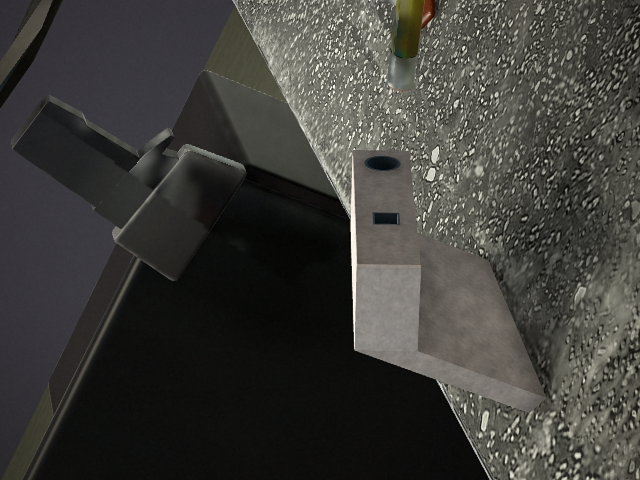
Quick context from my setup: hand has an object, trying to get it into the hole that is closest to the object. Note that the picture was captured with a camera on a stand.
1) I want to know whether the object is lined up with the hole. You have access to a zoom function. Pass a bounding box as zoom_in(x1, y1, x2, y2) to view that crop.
zoom_in(210, 0, 510, 300)
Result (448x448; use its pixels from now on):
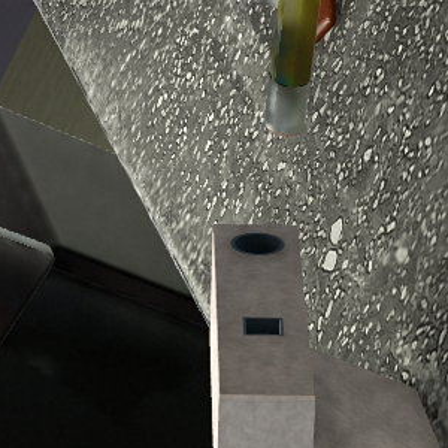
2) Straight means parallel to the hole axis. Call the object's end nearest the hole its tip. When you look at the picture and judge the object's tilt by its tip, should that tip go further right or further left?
The tip should go further right.
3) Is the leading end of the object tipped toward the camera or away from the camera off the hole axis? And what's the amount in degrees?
away, 10°
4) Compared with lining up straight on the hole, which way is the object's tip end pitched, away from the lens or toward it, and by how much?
Away from the lens, 10°
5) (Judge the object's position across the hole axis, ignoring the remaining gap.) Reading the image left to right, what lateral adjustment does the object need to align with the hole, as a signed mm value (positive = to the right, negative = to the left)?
-4 mm
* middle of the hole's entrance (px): (257, 243)
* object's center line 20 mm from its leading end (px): (295, 37)
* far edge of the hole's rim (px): (258, 234)
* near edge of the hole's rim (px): (257, 253)
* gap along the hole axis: 23 mm
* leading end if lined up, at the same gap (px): (261, 132)
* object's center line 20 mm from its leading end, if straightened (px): (287, 28)
